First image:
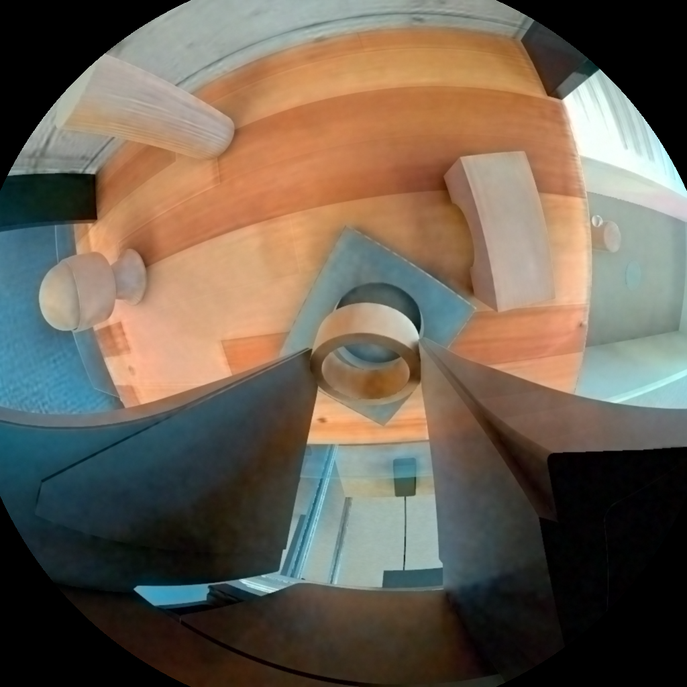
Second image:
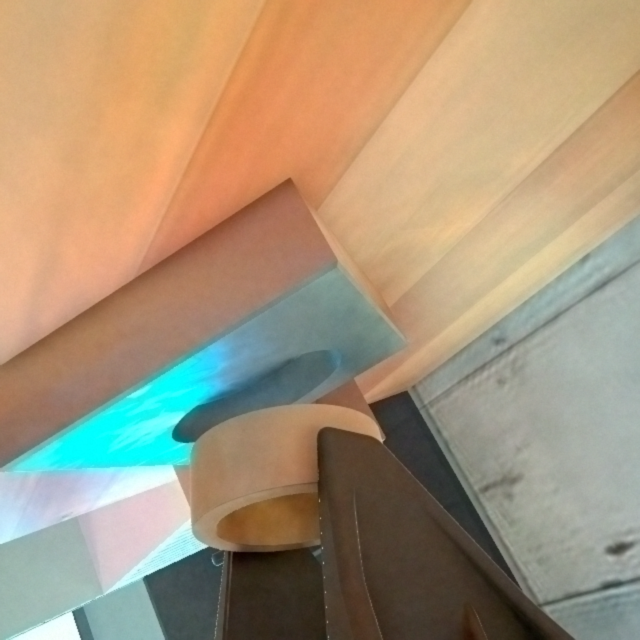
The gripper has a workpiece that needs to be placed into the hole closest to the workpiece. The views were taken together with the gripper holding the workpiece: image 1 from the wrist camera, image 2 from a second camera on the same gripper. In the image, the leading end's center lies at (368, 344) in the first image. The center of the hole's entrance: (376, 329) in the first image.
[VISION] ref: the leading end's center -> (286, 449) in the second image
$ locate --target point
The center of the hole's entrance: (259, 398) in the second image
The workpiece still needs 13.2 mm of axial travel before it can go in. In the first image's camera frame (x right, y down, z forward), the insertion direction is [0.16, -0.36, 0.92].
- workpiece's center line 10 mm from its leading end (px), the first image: (366, 364)
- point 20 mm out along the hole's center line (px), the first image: (374, 346)
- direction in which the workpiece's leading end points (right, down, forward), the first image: [0.13, -0.70, 0.70]
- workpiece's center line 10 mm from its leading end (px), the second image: (292, 495)
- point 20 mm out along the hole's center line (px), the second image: (299, 481)
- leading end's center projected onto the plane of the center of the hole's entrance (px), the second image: (259, 394)
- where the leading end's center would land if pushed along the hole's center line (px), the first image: (370, 333)
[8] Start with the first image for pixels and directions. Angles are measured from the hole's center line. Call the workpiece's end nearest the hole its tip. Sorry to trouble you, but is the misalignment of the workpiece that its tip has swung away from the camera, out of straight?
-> No
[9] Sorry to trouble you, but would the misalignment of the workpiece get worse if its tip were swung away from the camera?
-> No
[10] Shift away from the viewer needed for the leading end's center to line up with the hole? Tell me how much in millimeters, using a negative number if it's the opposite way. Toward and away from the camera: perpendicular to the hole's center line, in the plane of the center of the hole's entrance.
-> -2
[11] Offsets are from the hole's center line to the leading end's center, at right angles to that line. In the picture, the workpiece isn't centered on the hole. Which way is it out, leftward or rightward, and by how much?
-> Leftward, 3 mm
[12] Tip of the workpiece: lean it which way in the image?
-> Right
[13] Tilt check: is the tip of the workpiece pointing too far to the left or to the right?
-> left
